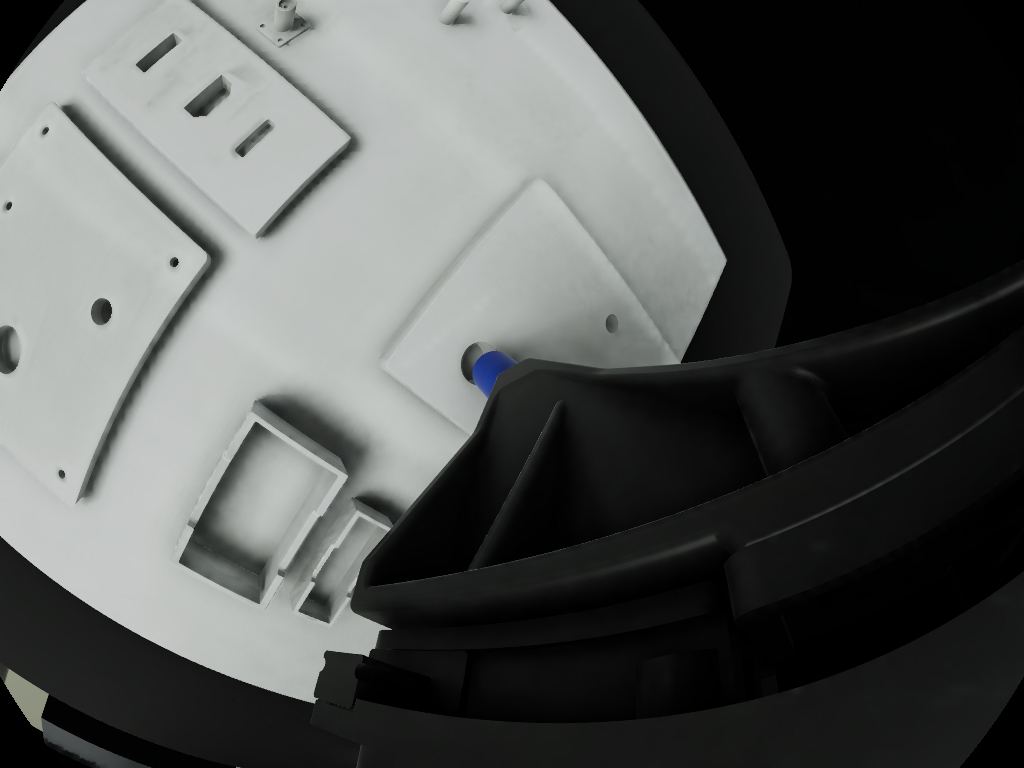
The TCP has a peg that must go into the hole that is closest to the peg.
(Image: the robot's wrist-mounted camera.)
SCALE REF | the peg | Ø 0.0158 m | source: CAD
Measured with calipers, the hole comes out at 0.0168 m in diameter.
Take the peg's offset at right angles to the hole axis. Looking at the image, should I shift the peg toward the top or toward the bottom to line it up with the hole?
Shift it toward the top of the image.

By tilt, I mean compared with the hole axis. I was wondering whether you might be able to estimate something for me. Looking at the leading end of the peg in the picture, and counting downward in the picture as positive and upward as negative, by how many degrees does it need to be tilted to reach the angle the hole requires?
+12.2°

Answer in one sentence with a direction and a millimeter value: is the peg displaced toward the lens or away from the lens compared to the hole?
It is displaced 1.1 mm toward the lens.

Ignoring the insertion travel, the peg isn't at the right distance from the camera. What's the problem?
It's too close to the camera.

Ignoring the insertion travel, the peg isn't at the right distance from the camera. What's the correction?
Move it farther from the camera.

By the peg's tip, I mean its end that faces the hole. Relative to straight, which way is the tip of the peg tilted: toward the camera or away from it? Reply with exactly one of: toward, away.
away
